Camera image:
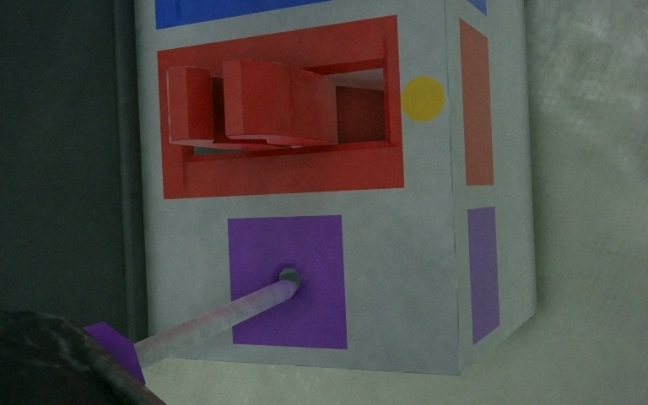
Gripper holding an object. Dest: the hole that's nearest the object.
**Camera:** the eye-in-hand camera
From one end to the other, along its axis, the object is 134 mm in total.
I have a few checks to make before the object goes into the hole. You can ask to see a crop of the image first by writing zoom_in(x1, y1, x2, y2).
zoom_in(220, 230, 350, 360)
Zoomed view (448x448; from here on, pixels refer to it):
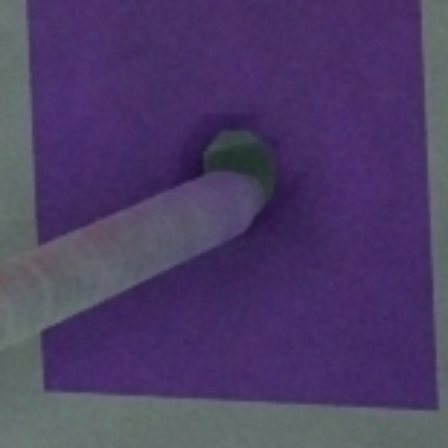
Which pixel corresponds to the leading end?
(249, 192)
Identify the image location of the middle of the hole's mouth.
(224, 177)
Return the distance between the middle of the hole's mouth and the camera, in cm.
20.1 cm
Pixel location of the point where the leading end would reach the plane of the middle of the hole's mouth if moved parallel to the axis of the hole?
(258, 189)
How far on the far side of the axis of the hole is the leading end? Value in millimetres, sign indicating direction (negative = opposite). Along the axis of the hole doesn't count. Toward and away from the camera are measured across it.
-2.6
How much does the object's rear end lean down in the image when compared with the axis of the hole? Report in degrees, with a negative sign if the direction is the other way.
5.1
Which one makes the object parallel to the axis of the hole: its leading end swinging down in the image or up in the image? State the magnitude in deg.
down, 5.1°
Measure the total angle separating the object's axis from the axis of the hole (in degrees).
5.3°
